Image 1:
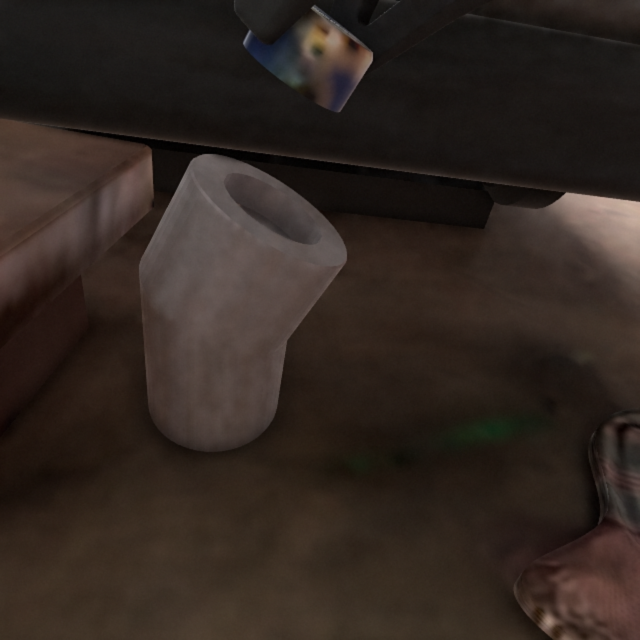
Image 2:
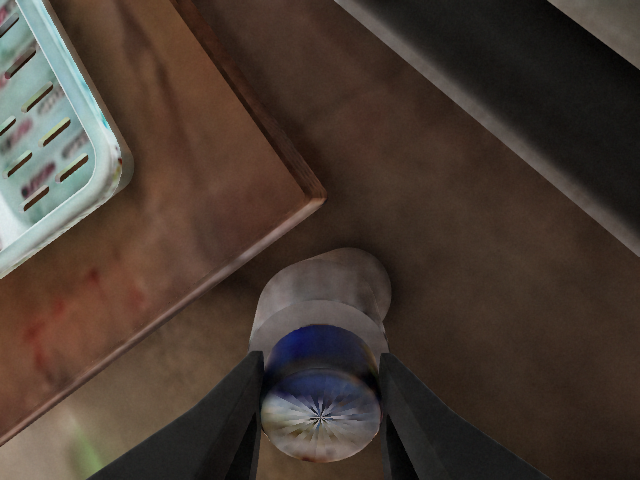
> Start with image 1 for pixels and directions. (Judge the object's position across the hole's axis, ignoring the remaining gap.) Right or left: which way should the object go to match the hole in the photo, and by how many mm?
Right, 13 mm

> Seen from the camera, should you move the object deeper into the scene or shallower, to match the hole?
Shallower

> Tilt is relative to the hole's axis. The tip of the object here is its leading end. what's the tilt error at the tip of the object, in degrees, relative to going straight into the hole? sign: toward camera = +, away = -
-2°

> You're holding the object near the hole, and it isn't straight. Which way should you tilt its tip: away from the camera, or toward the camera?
toward

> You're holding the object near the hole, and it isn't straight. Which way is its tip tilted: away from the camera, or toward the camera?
away
